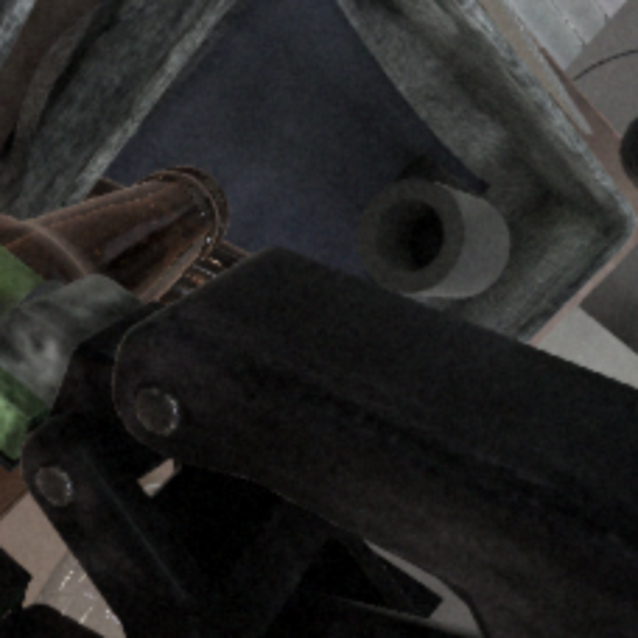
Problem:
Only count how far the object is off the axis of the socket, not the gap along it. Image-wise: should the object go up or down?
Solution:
Up

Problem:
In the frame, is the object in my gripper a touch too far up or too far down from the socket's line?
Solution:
down

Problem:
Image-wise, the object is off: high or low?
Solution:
Low

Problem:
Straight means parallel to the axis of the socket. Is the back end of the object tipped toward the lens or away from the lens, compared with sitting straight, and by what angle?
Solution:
Toward the lens, 19°

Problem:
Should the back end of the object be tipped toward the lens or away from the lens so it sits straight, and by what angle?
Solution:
Away from the lens, 19°

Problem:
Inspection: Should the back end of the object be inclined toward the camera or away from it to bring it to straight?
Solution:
The back end should be inclined 19° away from the camera.

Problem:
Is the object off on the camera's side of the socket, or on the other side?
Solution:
the camera's side

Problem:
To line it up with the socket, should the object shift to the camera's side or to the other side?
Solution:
the other side

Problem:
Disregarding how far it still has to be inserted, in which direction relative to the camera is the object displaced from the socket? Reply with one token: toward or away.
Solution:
toward

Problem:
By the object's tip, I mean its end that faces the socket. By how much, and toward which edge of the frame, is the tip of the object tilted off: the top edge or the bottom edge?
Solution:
21° toward the top edge

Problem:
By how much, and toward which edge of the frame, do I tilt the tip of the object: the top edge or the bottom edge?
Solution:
21° toward the bottom edge
